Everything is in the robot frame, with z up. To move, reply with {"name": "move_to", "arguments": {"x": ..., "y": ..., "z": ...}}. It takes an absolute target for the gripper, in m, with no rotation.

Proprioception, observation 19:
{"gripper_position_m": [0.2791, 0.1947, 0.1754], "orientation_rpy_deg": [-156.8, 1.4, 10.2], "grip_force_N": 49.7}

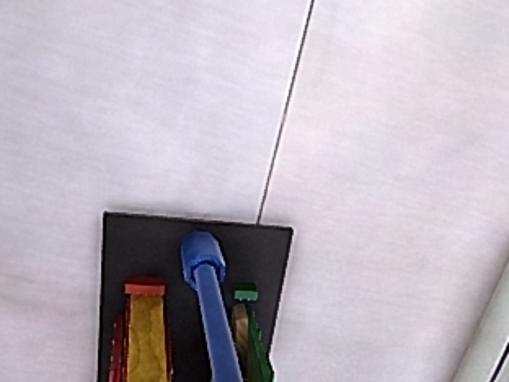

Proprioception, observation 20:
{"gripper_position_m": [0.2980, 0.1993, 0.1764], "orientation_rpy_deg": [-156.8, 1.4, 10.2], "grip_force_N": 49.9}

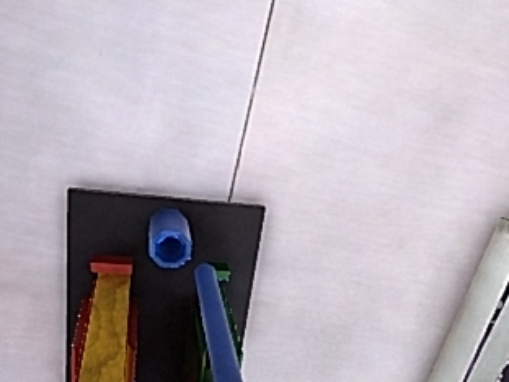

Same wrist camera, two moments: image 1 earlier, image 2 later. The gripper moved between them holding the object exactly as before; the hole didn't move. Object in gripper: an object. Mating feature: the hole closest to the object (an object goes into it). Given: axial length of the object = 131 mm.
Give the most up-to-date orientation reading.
[-156.8, 1.4, 10.2]
